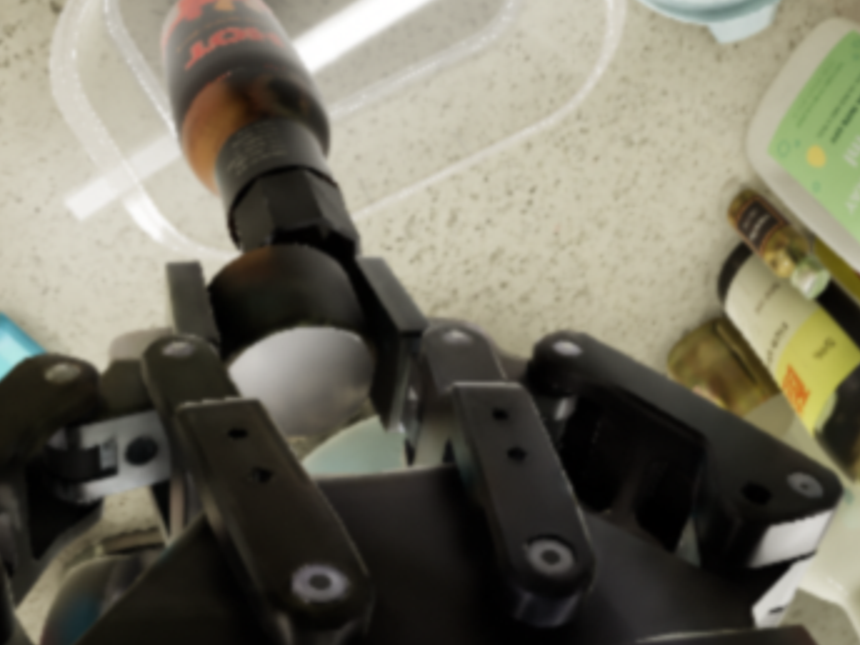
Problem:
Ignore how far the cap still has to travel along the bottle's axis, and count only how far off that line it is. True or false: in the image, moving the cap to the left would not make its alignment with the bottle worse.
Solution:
False

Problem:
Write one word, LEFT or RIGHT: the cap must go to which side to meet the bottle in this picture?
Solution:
RIGHT
